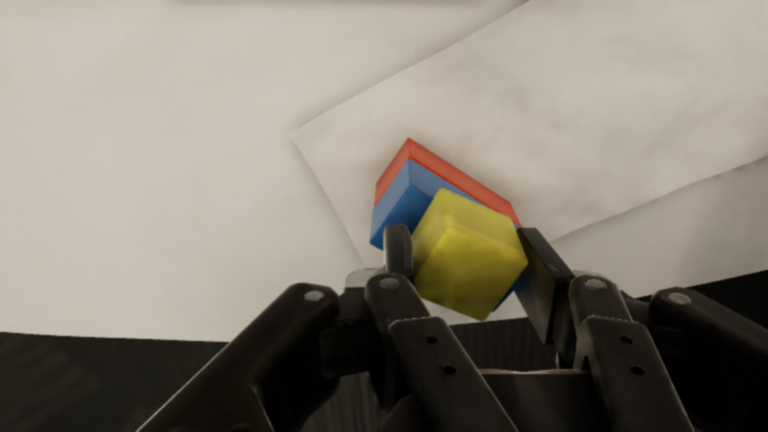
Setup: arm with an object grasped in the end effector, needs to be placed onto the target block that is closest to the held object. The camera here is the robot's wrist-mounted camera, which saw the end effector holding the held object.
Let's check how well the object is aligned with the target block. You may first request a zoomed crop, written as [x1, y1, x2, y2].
[330, 100, 630, 400]
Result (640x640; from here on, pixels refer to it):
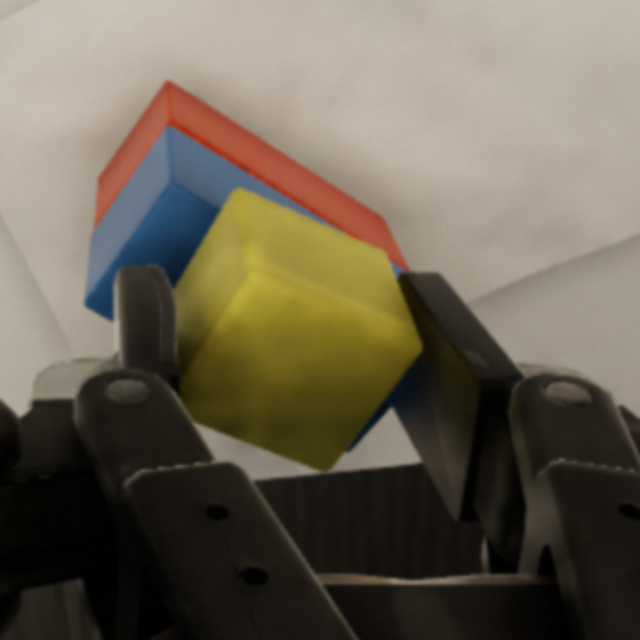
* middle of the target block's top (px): (266, 328)
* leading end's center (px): (271, 280)
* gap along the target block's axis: 2 mm
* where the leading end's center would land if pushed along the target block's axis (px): (269, 274)
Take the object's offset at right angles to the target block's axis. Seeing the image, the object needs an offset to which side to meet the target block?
The left
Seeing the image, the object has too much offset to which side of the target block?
The right
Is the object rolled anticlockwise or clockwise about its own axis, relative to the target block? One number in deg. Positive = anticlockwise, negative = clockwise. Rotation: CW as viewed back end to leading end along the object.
6.9
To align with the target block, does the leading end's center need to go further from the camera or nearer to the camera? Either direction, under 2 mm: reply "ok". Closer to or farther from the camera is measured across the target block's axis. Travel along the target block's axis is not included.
further
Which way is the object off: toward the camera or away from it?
Toward the camera, 10 mm.
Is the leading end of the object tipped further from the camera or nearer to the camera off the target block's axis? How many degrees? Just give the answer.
3.8 degrees nearer
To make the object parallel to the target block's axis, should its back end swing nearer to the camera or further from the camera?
nearer
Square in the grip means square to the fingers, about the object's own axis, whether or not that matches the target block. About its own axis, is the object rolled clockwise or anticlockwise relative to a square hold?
clockwise
